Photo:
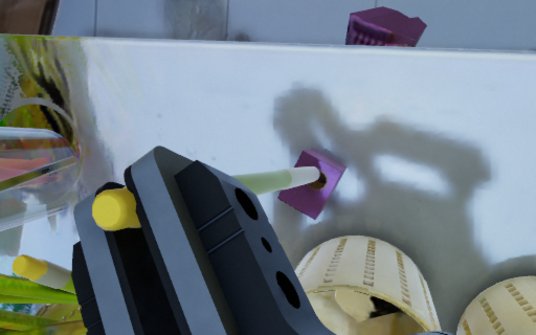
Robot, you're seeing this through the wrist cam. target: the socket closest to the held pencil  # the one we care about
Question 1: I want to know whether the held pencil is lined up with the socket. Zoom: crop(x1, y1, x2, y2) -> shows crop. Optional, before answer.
crop(260, 130, 370, 240)
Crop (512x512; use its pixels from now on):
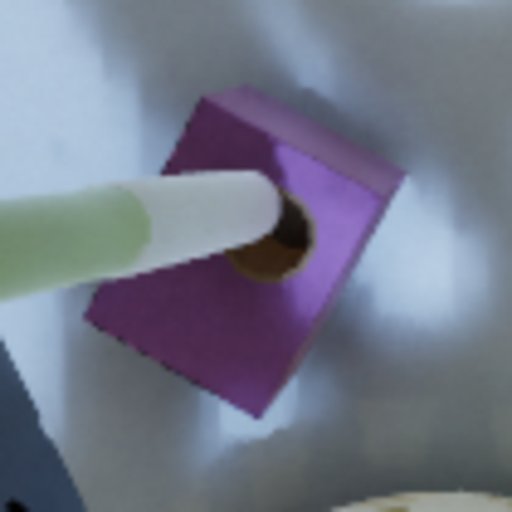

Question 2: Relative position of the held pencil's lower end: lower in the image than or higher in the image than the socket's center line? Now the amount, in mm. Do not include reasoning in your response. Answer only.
4 mm higher

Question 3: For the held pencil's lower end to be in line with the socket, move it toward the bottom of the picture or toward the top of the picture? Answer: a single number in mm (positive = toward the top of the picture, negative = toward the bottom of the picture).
-4

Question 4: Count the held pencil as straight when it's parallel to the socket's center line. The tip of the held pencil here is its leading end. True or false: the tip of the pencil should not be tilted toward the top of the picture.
False

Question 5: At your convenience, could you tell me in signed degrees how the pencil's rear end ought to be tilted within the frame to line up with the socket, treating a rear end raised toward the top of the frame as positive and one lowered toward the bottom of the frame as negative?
-3°

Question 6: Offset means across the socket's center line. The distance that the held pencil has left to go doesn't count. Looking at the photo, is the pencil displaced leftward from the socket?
Yes

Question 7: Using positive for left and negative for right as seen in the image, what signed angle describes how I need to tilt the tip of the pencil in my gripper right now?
3°
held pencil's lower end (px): (248, 205)
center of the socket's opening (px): (268, 234)
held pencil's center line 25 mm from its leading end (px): (199, 214)
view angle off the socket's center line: 9 degrees
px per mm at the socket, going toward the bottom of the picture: 9.3
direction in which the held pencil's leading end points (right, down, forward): [0.27, -0.02, 0.96]

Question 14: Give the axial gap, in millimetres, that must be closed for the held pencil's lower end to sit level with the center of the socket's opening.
Hard to tell from nearly end-on: about 0 to 19 mm. A side view would settle it.
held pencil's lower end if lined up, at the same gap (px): (258, 242)
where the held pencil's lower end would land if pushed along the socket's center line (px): (258, 198)
